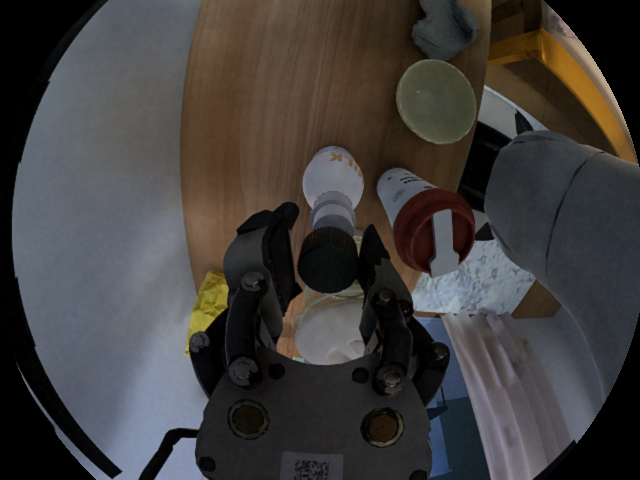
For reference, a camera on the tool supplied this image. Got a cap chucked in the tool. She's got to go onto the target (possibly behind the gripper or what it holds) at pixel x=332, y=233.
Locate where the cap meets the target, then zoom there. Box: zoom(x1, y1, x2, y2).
zoom(280, 180, 390, 290)
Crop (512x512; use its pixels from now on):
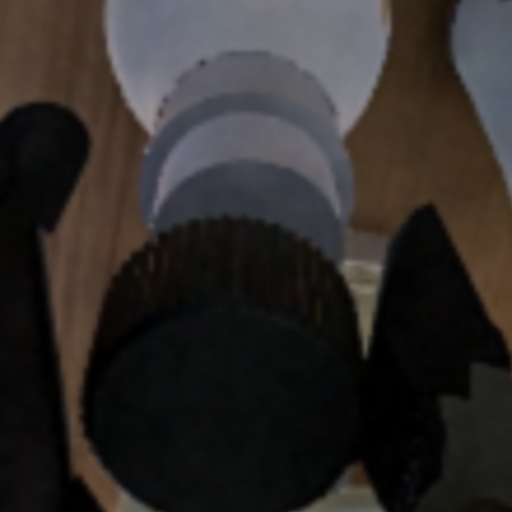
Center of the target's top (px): (246,250)
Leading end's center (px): (229,331)
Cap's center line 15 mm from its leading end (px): (226,404)
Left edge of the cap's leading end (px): (99,328)
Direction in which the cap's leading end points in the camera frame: [0.05, -0.48, 0.87]
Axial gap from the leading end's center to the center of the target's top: 16 mm
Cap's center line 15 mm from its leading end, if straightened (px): (226,404)
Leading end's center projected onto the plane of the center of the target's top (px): (231,269)
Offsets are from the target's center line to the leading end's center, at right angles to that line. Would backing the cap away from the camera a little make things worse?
Yes
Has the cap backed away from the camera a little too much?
Yes
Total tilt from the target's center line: 0°
